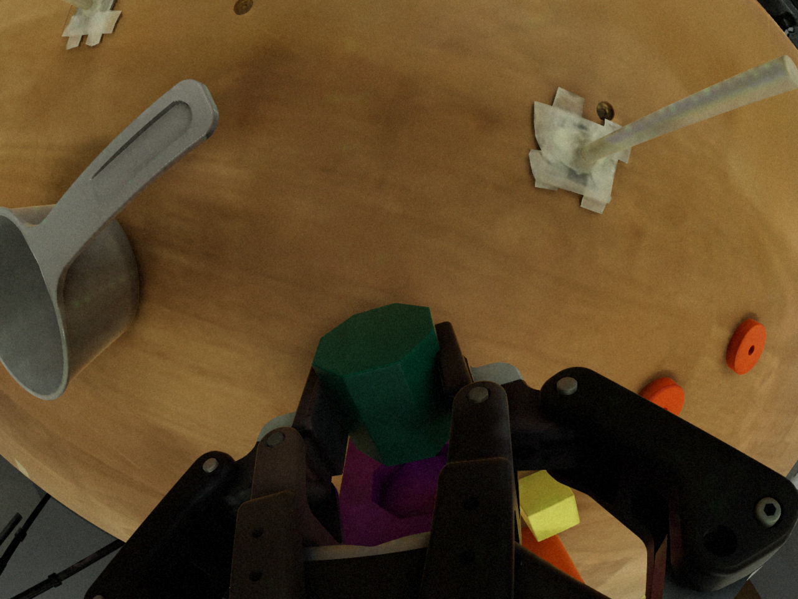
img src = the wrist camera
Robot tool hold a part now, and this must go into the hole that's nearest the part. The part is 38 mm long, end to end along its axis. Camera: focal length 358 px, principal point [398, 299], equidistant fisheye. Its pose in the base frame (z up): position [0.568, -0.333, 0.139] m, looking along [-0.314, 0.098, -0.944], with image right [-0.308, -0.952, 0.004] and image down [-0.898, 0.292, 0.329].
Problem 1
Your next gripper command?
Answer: Tilt the part's tail end 4 degrees to the far side, pivoting on its leading end. Shift the part 3.6 mm left and 3.9 mm to the near side. Then push it straight in.
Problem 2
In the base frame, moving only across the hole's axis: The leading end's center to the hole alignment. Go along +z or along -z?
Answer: +z
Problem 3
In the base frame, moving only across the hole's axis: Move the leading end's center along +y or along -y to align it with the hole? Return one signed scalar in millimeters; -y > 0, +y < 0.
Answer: -2.6
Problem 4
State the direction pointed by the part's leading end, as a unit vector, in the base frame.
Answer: [-1.00, 0.02, -0.08]
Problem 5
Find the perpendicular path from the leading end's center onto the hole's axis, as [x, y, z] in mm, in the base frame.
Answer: [0.0, 2.6, 4.7]
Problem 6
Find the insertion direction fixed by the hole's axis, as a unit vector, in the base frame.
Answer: [-1.00, 0.00, 0.00]
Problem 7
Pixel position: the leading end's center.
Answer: [408, 423]
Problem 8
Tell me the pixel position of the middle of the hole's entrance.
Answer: [419, 475]
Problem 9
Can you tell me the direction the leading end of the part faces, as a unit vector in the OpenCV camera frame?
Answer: [0.29, 0.88, 0.39]
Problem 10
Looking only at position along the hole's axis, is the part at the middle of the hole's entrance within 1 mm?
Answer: No
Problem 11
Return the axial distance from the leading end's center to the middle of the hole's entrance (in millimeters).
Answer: 23.2
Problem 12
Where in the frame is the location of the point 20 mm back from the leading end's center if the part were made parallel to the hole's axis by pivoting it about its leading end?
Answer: [389, 377]
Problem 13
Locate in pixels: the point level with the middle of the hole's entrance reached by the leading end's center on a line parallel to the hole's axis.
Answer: [425, 465]
